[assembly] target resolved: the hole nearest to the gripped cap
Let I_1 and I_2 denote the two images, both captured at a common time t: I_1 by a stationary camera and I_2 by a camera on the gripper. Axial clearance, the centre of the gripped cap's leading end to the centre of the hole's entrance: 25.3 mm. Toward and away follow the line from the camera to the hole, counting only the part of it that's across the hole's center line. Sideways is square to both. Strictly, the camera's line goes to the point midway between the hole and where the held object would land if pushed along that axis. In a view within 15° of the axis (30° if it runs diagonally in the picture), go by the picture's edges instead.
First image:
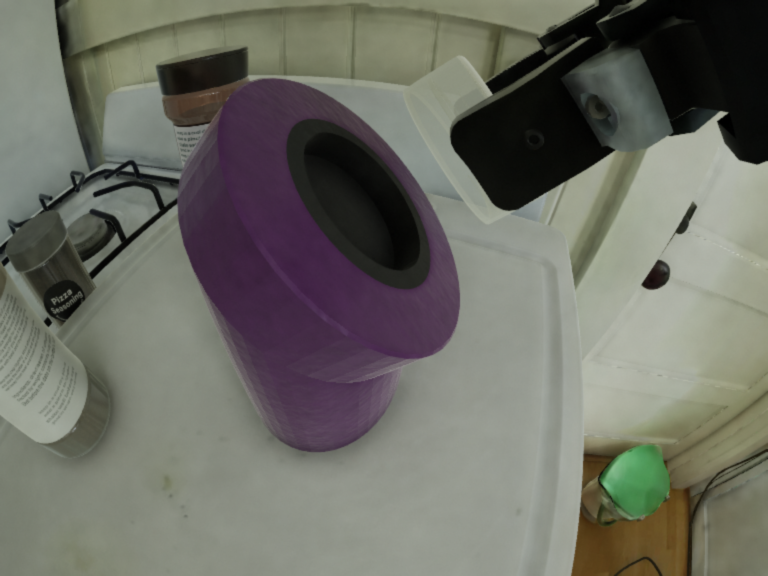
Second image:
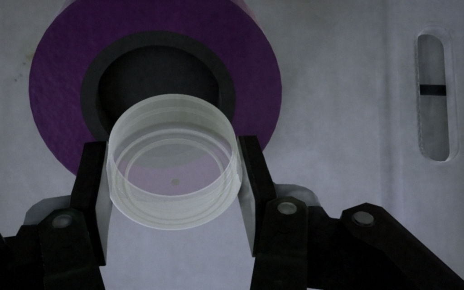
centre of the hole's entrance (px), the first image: (368, 196)
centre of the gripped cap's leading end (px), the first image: (450, 154)
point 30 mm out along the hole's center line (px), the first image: (454, 135)
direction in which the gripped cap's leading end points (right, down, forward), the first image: [-0.78, 0.39, 0.49]
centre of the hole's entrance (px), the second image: (159, 104)
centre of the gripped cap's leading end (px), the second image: (173, 149)
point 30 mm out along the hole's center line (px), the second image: (158, 145)
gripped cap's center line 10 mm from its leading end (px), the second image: (174, 166)
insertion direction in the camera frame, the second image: [-0.11, -0.52, 0.84]
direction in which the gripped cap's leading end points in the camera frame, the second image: [-0.12, -0.57, 0.81]
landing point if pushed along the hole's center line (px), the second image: (172, 114)
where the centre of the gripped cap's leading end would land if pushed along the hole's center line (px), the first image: (382, 201)
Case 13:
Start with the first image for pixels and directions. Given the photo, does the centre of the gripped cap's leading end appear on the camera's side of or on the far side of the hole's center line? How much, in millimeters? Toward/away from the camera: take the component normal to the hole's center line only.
5 mm to the far side
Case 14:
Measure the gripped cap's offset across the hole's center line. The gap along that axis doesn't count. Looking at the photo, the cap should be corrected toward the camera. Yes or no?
Yes
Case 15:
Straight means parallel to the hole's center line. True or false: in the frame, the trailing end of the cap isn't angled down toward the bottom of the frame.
False
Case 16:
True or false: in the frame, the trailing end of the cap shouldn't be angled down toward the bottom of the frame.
True
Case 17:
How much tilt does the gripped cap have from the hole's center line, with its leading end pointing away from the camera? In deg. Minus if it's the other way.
-1
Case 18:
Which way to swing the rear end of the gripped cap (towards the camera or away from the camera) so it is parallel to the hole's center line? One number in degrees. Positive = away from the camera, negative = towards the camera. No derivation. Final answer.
-1
